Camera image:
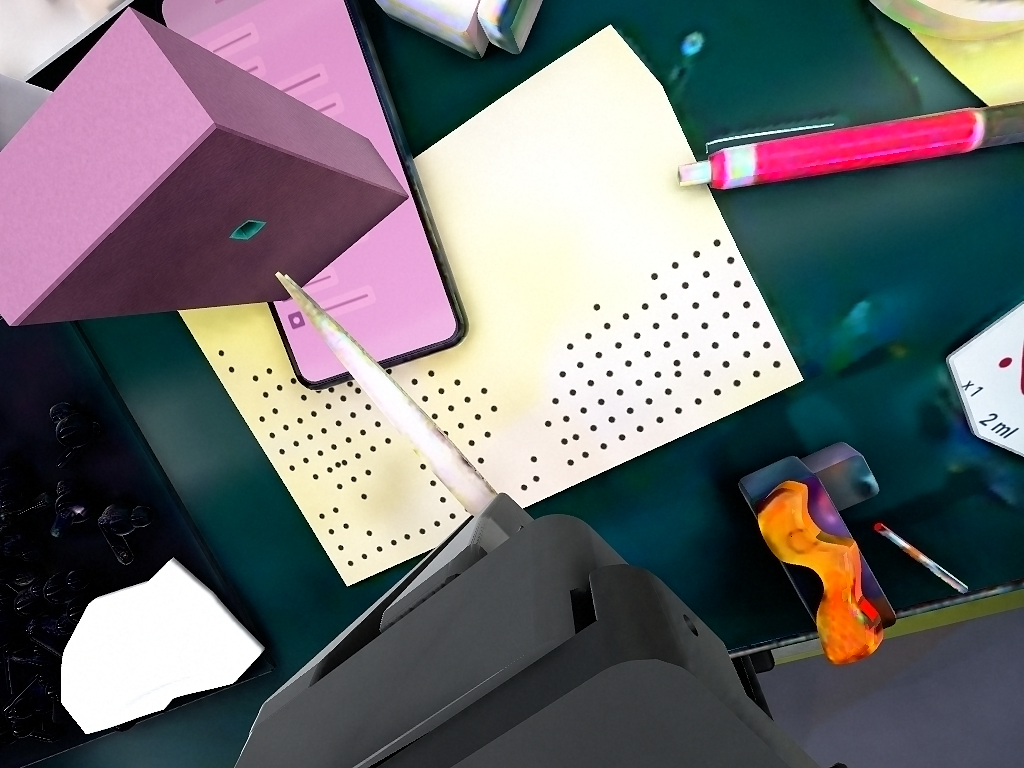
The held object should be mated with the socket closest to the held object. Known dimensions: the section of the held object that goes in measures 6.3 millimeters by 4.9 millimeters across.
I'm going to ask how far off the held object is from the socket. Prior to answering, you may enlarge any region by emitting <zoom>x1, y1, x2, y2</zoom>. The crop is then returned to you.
<zoom>160, 160, 380, 380</zoom>
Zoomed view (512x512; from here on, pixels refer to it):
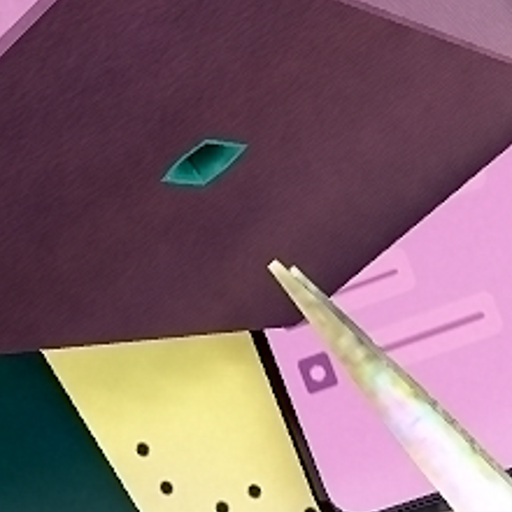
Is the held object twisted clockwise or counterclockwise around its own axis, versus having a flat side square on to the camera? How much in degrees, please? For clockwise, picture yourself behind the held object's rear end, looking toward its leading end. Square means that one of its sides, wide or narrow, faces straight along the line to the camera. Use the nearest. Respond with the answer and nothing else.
12.2° counterclockwise
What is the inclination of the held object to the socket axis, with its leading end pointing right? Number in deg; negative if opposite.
-4.9
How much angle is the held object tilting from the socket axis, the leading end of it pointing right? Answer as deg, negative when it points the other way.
-4.9
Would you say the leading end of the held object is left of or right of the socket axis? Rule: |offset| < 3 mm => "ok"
ok
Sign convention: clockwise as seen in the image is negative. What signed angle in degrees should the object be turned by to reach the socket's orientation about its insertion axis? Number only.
12.5
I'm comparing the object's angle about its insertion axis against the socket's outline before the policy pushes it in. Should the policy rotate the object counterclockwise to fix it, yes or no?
Yes.
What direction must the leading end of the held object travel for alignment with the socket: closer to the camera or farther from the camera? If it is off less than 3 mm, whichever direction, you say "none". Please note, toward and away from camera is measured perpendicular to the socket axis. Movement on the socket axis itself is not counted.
closer
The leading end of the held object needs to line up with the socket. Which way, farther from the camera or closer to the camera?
closer
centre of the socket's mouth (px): (204,162)
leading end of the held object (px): (281,265)
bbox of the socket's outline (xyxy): [167, 142, 241, 181]
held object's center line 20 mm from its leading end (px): (392,392)
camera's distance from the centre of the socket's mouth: 17.2 cm
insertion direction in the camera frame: [-0.58, -0.81, -0.07]
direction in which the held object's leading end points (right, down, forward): [-0.65, -0.76, -0.06]
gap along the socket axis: 12.4 mm
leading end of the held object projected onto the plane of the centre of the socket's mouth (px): (218,180)
